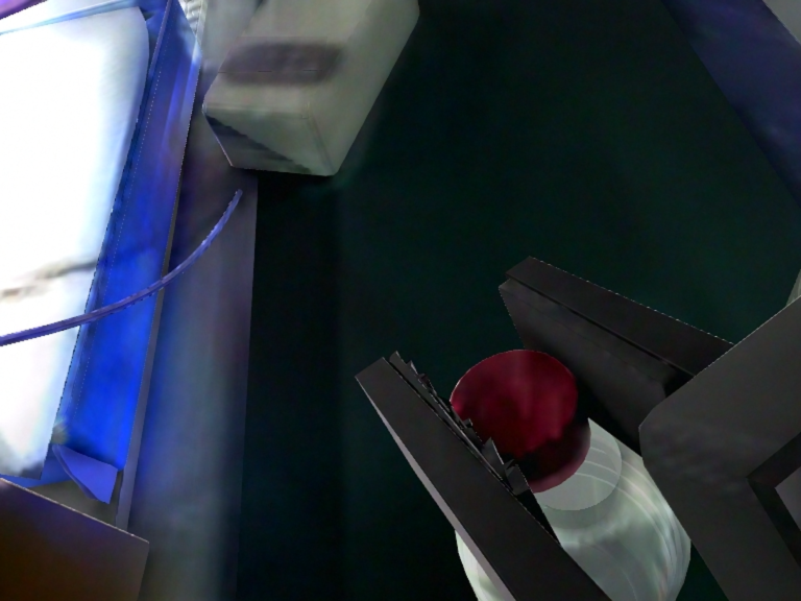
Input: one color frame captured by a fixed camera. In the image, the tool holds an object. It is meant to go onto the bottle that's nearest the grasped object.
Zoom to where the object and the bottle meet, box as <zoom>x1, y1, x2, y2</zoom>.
<zoom>360, 280, 680, 600</zoom>
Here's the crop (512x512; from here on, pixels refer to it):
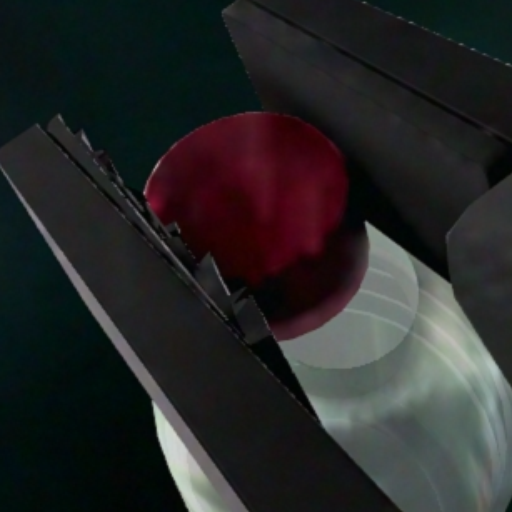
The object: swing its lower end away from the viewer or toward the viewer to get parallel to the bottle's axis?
away
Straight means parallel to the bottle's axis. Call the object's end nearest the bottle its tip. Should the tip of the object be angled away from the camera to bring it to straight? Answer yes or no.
yes
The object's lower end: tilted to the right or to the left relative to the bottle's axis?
right
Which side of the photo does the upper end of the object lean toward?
The left.
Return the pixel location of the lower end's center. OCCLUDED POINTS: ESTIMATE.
[267, 256]
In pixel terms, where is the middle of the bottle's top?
[330, 285]
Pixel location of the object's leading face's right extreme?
[370, 243]
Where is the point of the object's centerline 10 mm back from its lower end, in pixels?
[249, 209]
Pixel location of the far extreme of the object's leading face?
[264, 176]
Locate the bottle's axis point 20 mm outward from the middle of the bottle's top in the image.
[327, 216]
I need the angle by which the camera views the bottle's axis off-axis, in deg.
23
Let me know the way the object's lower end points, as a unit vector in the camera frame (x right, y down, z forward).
[0.33, 0.70, 0.64]
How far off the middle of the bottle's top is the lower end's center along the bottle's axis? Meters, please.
0.0098 m
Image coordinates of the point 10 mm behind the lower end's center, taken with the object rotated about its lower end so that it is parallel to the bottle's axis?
[262, 220]
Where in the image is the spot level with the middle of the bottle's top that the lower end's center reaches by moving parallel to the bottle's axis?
[271, 288]
